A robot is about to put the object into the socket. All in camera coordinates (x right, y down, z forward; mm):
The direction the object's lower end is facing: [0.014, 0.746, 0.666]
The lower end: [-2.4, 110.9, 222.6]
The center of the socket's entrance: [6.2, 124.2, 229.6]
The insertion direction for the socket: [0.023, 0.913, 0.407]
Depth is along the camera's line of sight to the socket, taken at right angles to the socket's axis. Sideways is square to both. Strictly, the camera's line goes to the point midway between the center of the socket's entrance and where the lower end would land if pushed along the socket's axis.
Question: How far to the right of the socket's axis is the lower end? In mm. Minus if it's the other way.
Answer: -8.2

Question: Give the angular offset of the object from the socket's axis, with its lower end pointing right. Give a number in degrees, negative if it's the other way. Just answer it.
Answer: 0

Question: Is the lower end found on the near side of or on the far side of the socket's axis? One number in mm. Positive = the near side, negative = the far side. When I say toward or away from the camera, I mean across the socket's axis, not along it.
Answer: 0.8

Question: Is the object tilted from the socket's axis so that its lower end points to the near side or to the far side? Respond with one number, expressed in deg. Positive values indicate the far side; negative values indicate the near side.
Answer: 18
